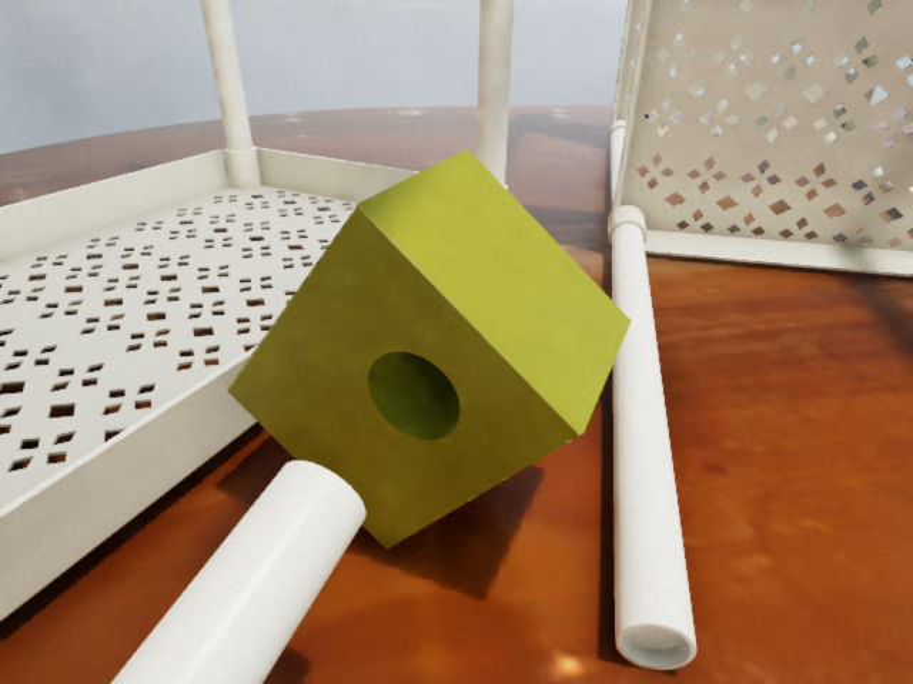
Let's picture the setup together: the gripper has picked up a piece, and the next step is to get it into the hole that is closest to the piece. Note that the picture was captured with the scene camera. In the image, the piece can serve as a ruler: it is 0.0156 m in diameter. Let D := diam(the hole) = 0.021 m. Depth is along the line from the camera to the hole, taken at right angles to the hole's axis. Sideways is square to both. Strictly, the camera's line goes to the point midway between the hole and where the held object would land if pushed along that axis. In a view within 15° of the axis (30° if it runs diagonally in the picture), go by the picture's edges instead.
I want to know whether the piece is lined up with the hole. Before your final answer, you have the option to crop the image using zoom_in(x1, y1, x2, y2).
zoom_in(10, 134, 560, 684)
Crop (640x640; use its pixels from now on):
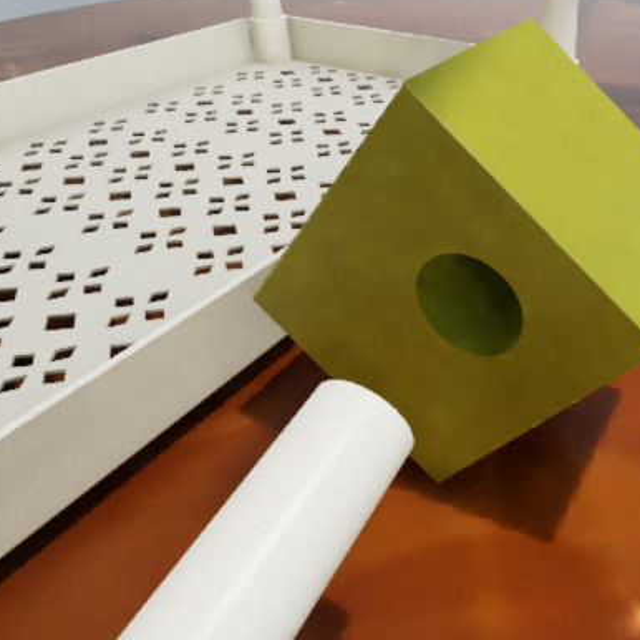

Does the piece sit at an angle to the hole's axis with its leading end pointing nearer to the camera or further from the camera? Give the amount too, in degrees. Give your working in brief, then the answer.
If it were straight, the piece would be seen about 58° from end-on
It's seen about 66° from end-on
Its rear end leans 66 - 58 = 8° further from the camera, so its leading end points nearer to the camera
=> Nearer, 8 deg
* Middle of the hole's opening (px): x=468, y=306
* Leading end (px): x=366, y=416
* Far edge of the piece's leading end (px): x=350, y=433
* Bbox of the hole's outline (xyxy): [416, 253, 523, 355]
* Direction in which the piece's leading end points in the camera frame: [0.40, -0.61, 0.68]
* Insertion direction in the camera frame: [0.42, -0.46, 0.78]
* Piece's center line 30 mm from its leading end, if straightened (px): x=196, y=606
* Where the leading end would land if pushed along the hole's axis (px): x=465, y=305
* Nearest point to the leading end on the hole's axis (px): x=368, y=418
